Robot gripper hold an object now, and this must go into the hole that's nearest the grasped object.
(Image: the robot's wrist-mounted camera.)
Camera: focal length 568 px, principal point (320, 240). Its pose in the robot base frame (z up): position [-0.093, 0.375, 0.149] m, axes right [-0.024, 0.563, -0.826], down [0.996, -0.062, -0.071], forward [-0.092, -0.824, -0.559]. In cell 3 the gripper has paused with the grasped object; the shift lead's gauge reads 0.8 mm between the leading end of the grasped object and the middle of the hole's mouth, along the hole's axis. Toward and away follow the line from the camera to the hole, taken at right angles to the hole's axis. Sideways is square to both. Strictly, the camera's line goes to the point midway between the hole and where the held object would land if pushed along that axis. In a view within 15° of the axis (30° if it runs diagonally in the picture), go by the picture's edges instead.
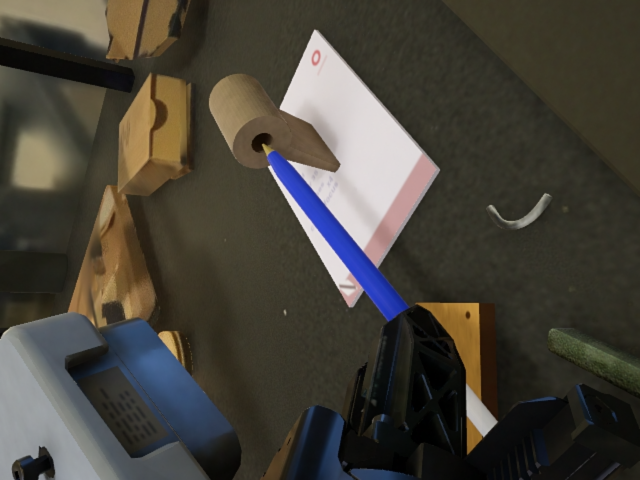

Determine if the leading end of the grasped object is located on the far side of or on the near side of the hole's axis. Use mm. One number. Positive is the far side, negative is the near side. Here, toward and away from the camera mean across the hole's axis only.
0
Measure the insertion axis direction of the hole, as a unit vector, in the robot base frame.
[-0.70, -0.72, 0.00]
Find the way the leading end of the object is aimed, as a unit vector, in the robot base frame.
[-0.68, -0.72, 0.12]
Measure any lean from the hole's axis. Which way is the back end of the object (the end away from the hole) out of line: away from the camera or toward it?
Away from the camera
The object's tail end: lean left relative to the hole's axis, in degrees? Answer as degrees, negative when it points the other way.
-5
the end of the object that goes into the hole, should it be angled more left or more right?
right
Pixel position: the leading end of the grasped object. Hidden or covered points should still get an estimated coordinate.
(263, 144)
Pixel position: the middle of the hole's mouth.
(262, 143)
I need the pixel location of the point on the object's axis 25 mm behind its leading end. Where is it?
(287, 174)
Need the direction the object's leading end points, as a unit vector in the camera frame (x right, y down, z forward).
[-0.49, -0.64, 0.59]
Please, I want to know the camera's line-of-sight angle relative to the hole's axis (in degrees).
38
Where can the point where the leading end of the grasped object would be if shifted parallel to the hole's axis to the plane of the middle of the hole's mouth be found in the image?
(262, 143)
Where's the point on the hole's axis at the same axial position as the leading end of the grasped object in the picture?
(263, 143)
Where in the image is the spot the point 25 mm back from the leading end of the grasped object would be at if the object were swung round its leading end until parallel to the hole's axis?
(281, 174)
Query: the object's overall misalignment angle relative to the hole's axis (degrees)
7
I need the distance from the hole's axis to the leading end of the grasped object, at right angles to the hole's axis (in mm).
0
